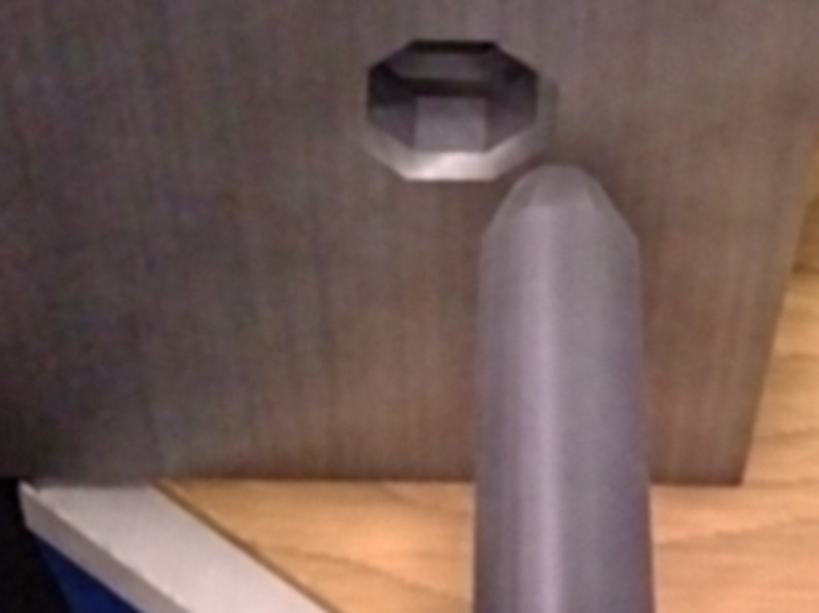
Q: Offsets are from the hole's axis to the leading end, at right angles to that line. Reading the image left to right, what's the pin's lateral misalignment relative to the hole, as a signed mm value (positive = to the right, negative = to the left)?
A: +5.6 mm

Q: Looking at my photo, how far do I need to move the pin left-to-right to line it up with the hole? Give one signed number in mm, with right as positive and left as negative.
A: -5.6 mm

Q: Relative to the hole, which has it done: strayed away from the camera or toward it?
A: away

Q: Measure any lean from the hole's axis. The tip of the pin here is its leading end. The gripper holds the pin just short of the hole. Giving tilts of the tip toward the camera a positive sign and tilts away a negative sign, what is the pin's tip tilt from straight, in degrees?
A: -5.0°

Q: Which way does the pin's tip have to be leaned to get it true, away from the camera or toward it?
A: Toward

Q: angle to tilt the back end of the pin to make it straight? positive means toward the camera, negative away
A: -5.0°
